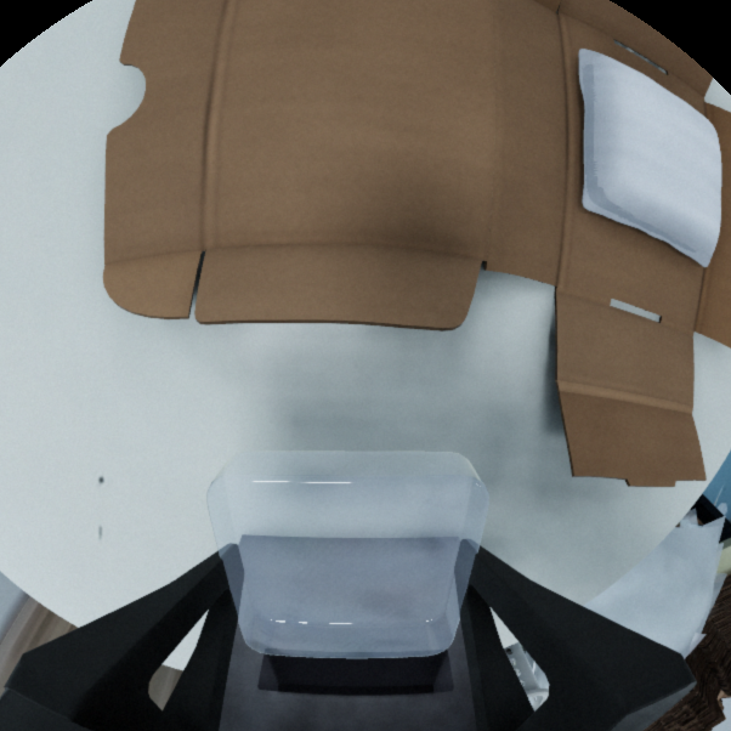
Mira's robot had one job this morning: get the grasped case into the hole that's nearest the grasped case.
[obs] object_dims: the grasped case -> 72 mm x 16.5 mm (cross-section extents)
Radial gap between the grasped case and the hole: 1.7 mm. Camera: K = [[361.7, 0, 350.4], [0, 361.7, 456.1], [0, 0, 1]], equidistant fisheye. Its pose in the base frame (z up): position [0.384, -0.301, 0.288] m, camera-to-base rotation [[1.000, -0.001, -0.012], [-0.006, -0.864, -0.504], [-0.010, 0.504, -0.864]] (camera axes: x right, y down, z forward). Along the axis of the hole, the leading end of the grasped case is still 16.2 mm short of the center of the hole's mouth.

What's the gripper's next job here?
Tilt the grasped case's tail end 6° closer to the camera, pivoting on its leading end. Move the grasped case 2.7 mm right and 5.6 mm closer to the camera. Then guide it straight in.

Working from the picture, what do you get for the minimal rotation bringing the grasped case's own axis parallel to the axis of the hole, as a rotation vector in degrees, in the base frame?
[6, 0, 0]

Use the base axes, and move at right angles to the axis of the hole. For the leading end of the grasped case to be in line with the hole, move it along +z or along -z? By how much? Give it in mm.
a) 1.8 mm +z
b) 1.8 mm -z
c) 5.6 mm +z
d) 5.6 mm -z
c

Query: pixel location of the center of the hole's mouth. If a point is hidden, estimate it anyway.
(356, 673)

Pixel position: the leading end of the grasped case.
(348, 641)

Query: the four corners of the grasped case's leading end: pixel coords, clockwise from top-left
(265, 621), (432, 622), (439, 656), (257, 654)

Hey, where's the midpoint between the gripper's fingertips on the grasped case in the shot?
(348, 558)

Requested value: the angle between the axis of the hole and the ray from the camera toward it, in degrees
25°

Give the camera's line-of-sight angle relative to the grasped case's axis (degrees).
37°

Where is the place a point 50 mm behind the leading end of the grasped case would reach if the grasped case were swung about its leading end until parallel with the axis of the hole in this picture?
(346, 546)

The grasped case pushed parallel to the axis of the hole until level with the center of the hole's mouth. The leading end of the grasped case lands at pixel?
(349, 661)

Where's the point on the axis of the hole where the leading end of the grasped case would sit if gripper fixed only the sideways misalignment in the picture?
(356, 654)
